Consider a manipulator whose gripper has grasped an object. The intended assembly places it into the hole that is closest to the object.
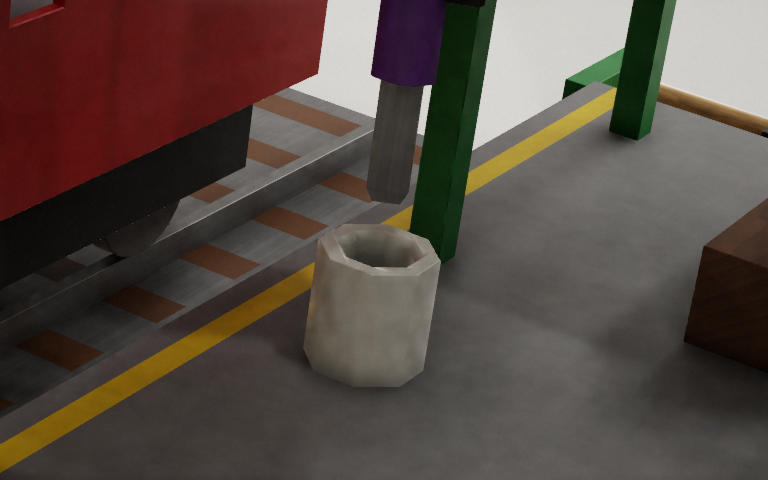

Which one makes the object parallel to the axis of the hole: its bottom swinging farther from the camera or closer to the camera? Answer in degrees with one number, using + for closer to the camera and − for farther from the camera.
-5
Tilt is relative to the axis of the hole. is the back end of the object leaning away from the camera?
yes
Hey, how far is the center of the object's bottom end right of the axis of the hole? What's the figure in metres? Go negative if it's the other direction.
0.000
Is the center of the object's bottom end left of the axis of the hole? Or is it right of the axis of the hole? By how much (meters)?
0.000 m
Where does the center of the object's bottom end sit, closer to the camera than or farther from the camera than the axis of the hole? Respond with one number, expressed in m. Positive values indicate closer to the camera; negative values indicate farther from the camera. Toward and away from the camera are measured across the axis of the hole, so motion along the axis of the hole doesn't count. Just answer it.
0.001
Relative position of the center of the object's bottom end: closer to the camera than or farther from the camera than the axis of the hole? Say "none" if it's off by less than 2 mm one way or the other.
none
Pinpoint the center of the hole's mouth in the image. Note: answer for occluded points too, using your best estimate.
[379, 248]
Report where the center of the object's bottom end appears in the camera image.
[386, 198]
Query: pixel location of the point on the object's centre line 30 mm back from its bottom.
[407, 45]
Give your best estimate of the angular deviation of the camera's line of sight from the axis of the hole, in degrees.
65 degrees
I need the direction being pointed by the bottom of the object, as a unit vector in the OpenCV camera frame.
[-0.13, 0.93, 0.33]
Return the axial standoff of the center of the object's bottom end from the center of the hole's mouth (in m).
0.011 m
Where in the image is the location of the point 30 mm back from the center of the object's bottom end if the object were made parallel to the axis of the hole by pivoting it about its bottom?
[408, 50]
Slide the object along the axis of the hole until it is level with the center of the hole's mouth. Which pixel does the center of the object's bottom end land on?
[378, 249]
